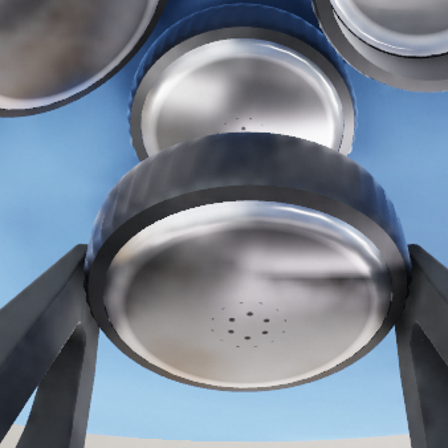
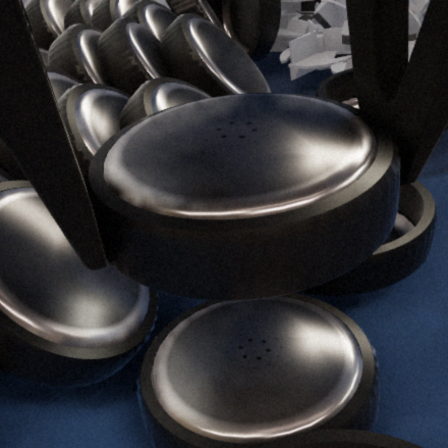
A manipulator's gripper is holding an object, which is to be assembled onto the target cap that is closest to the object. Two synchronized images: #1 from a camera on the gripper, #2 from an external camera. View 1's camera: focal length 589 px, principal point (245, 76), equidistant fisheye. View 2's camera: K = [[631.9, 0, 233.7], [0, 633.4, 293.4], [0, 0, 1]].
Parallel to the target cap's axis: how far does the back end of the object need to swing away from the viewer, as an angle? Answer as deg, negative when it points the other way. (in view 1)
-1
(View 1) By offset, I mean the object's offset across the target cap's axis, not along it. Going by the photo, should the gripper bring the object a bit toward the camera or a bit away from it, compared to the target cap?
A bit toward the camera, 1.9 mm.
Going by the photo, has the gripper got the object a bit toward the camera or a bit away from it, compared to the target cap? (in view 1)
A bit away from the camera, 1.9 mm.
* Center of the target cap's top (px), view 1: (242, 140)
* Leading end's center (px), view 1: (247, 257)
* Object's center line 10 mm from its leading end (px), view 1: (248, 297)
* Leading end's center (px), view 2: (244, 209)
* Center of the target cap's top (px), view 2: (254, 348)
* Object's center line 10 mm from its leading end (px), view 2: (239, 162)
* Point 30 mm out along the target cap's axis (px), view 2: (242, 238)
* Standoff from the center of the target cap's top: 37.5 mm
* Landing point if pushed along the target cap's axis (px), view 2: (258, 353)
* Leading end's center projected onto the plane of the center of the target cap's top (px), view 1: (244, 146)
